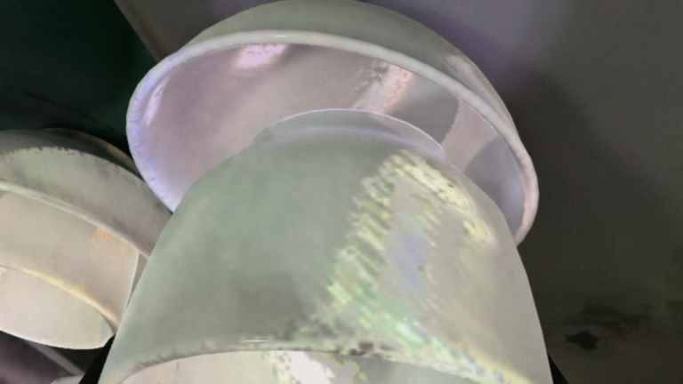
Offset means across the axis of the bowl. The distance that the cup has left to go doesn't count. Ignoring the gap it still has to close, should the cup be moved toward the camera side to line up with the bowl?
No
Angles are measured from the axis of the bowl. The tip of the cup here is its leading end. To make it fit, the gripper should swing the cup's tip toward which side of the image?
Right
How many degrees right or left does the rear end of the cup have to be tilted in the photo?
7° left.
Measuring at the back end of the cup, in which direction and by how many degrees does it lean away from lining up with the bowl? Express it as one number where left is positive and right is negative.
-7°
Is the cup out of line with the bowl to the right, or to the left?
right
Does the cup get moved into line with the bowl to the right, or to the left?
left
